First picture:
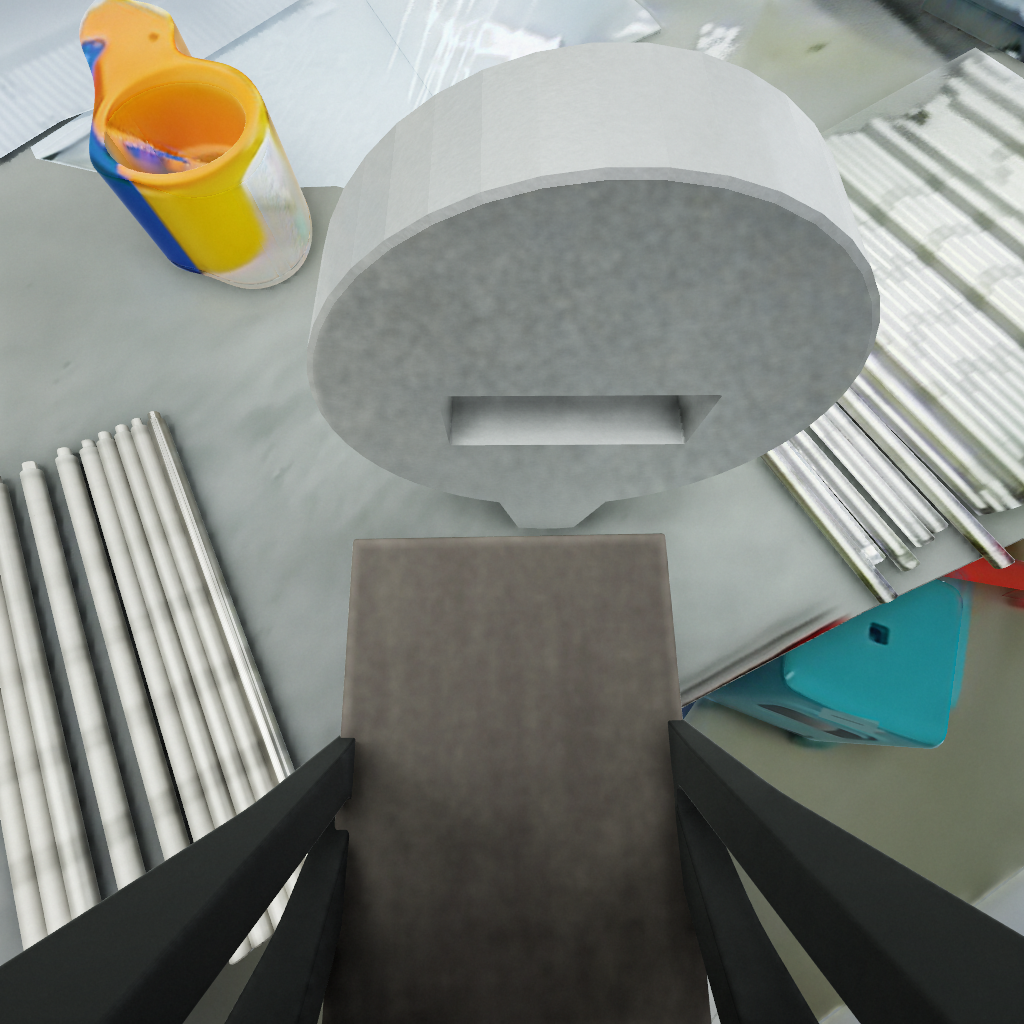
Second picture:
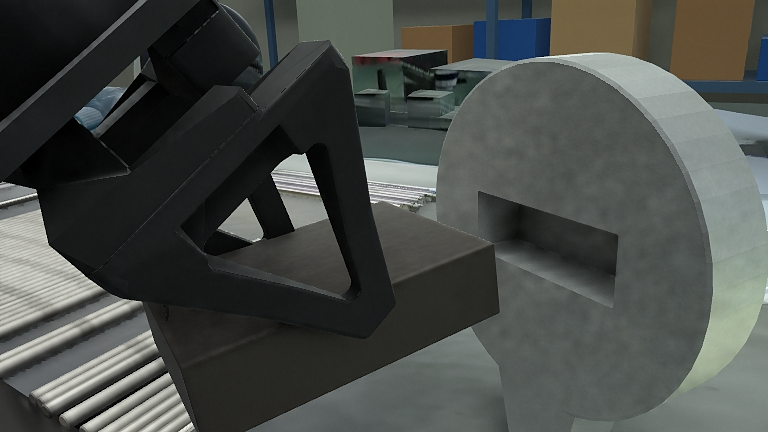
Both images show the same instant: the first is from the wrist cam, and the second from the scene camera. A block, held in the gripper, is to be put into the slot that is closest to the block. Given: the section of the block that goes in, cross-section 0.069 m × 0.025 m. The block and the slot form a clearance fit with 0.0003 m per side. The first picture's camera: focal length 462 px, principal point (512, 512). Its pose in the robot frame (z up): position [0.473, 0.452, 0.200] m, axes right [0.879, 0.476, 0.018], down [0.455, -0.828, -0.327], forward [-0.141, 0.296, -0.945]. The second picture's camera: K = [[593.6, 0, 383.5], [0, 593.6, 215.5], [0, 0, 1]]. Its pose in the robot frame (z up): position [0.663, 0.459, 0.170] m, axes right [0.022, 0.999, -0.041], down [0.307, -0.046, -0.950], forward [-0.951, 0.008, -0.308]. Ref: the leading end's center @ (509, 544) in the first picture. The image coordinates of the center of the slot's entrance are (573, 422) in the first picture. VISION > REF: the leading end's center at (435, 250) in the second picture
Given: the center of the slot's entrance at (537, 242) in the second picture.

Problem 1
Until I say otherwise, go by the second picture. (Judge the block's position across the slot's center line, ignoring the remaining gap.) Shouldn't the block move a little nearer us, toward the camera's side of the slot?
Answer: Yes
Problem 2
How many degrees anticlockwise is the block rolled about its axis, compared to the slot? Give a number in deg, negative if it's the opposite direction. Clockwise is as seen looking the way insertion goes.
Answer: +1
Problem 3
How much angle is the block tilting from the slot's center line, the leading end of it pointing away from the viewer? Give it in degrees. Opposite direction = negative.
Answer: -2
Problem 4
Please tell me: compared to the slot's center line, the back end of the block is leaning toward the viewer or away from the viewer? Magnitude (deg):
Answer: 2° away
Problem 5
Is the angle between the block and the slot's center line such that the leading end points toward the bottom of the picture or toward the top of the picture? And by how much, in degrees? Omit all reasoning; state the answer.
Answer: 5° up
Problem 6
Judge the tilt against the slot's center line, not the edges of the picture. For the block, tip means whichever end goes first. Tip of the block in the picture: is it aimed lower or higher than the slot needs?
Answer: higher
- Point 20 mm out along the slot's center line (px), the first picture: (577, 491)
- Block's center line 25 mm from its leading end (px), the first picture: (511, 650)
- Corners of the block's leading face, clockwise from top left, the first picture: (352, 538), (666, 532), (637, 549), (383, 554)
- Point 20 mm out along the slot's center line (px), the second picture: (495, 254)
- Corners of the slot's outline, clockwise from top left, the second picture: (478, 190), (618, 234), (613, 308), (478, 248)
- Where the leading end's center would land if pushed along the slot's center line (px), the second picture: (506, 231)
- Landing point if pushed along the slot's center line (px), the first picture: (508, 423)
